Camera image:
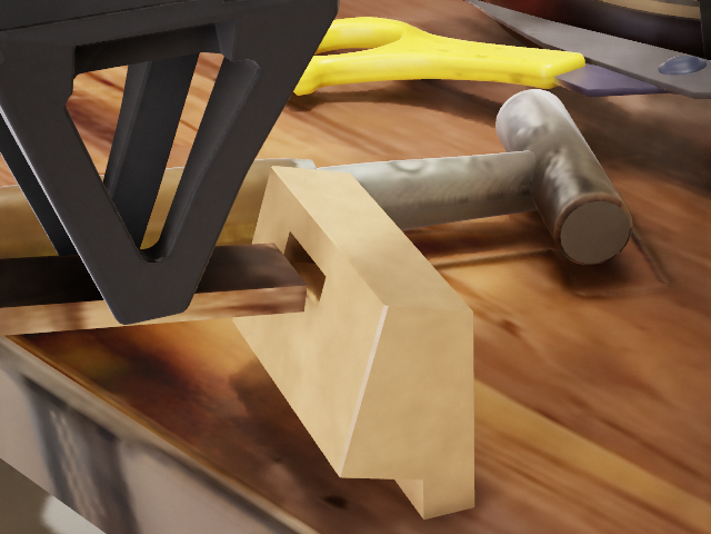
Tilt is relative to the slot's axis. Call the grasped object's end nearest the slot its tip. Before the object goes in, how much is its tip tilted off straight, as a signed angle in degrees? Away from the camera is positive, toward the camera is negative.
-2°
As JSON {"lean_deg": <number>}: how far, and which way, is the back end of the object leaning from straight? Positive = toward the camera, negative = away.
{"lean_deg": -2}
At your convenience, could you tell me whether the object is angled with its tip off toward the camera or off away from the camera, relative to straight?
Toward
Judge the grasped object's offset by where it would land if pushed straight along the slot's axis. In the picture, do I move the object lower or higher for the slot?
Move it higher in the picture.
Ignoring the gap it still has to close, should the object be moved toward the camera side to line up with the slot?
No
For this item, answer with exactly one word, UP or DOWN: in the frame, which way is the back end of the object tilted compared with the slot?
DOWN
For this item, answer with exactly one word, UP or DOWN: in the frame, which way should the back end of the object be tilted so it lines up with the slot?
UP
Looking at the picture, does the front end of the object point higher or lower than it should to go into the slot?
higher
